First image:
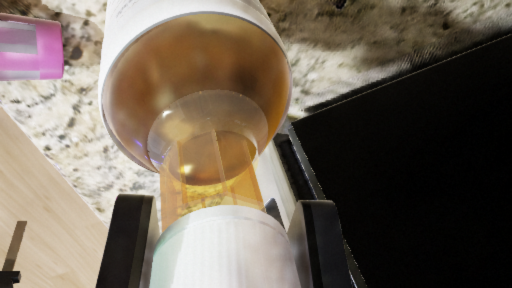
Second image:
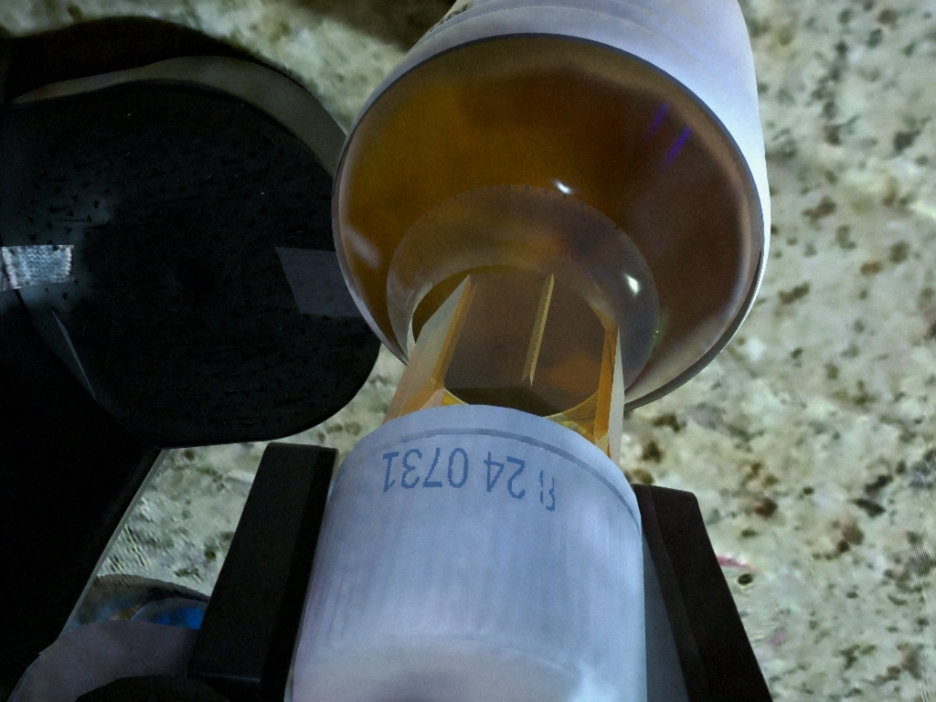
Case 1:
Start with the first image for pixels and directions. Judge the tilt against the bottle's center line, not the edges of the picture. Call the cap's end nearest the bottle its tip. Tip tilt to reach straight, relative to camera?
7.1° toward the camera.

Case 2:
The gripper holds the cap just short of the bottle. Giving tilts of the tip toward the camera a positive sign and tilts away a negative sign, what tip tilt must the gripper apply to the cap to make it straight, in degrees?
+7.1°

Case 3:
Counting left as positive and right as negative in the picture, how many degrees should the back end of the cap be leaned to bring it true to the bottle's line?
-3.8°

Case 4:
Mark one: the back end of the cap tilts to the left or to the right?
left

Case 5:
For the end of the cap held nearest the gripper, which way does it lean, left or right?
left
